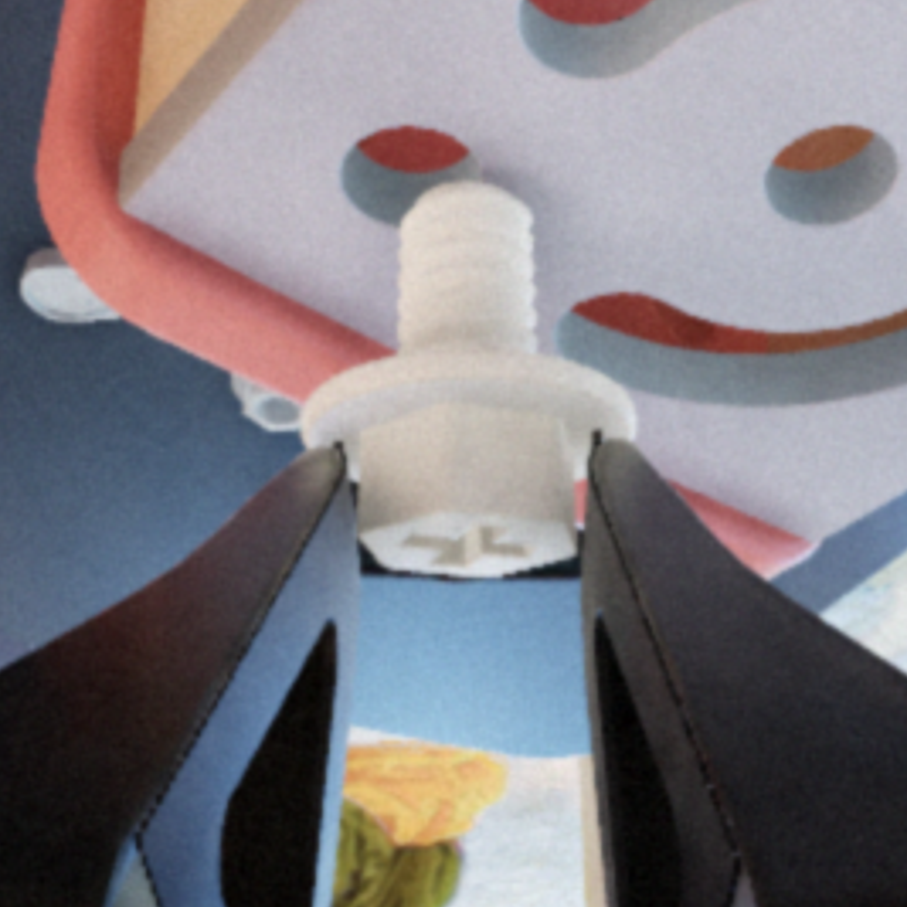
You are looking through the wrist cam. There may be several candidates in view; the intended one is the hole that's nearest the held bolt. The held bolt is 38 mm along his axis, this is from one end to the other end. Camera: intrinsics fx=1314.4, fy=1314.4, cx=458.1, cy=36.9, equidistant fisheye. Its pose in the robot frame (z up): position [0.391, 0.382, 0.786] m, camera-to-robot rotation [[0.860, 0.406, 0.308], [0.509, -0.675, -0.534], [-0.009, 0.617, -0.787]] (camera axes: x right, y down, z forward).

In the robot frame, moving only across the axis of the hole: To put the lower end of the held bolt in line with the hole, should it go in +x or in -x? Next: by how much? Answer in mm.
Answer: 6.5 mm -x
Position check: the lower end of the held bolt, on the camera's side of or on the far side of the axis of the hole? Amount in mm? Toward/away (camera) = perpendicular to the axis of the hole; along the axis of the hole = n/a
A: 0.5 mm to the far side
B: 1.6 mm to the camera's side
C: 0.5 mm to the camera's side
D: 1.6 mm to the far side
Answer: D
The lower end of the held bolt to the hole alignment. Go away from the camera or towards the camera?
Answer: towards
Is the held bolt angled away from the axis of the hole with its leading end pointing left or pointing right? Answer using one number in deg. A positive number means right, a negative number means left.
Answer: -1
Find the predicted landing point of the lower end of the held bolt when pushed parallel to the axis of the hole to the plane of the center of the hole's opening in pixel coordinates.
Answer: (469, 191)
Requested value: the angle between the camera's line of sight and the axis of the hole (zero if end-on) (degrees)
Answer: 44
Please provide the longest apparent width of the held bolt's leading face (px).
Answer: 118
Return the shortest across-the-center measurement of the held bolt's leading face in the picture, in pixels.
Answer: 63
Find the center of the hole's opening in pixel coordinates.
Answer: (410, 179)
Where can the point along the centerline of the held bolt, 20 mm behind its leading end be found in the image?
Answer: (471, 374)
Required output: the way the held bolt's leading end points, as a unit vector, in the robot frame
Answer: [-0.12, 0.17, -0.98]
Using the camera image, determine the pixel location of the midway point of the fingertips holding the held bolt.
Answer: (467, 493)
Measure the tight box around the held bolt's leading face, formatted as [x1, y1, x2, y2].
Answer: [410, 175, 528, 239]
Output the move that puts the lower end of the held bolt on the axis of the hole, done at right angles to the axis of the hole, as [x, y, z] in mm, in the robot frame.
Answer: [-6.5, -1.8, 0.0]
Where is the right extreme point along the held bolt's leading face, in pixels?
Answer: (529, 208)
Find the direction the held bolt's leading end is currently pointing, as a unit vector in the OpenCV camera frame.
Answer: [-0.01, -0.77, 0.64]
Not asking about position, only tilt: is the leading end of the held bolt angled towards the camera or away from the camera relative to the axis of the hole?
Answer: towards
